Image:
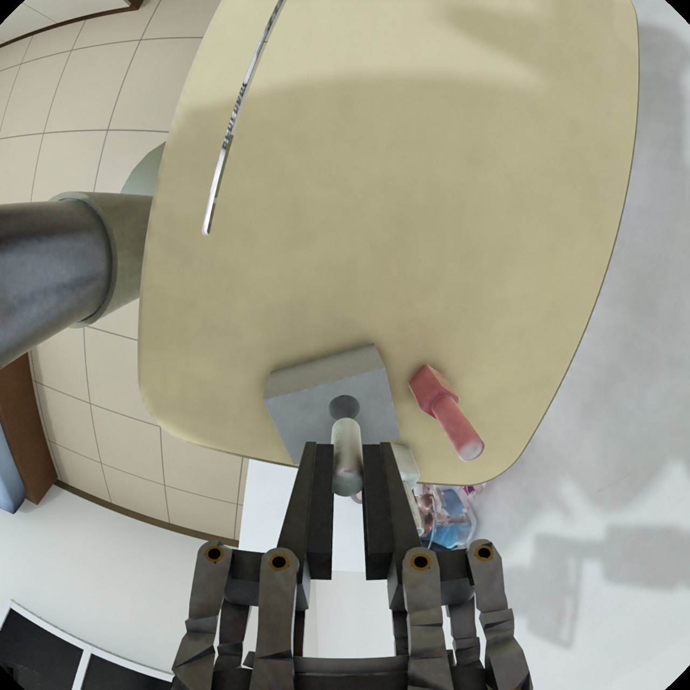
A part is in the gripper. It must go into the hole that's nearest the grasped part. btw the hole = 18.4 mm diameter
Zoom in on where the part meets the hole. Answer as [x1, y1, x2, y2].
[280, 360, 430, 510]
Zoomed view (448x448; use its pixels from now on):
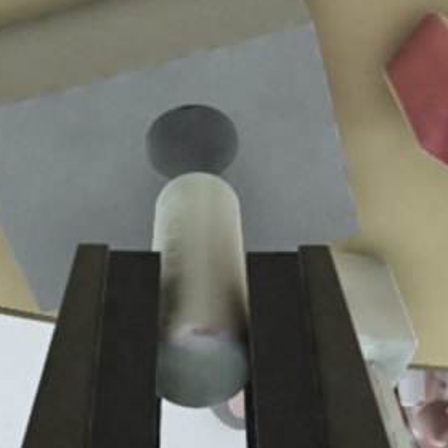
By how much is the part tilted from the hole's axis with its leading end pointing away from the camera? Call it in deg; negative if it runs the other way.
8.3
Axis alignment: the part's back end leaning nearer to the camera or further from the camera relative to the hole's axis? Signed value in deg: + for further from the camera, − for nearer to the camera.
-8.3
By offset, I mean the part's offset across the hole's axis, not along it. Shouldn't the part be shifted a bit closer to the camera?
Yes
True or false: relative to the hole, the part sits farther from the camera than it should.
True
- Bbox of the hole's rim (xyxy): [145, 104, 238, 182]
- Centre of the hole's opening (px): (192, 144)
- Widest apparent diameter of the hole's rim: 94 px
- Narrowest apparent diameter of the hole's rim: 77 px
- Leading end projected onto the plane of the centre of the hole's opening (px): (189, 147)
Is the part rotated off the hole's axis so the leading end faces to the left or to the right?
Right
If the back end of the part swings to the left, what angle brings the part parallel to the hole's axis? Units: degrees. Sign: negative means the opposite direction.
-2.6
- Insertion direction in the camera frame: [-0.08, -0.37, 0.93]
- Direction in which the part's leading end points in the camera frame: [-0.02, -0.24, 0.97]
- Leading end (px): (197, 206)
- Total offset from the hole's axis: 0.9 mm
